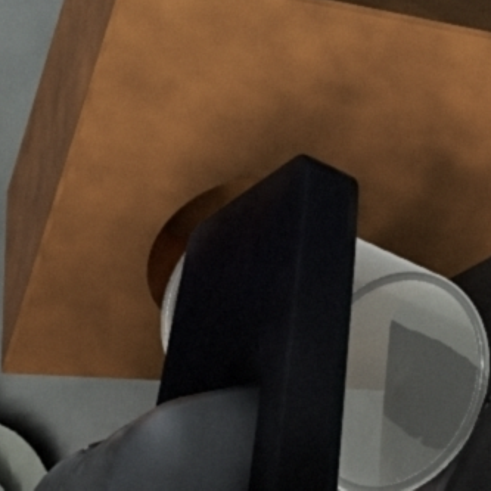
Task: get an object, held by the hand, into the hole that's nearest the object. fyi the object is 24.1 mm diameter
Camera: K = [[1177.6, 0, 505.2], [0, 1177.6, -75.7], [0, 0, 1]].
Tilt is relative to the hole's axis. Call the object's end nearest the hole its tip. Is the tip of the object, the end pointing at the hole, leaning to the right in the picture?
No
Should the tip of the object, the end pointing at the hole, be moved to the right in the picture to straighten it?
Yes
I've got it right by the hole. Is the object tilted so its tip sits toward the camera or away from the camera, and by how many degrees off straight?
Tip away from the camera, 20°
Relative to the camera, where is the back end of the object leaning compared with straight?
Toward the camera
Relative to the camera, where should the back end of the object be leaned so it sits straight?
Away from the camera
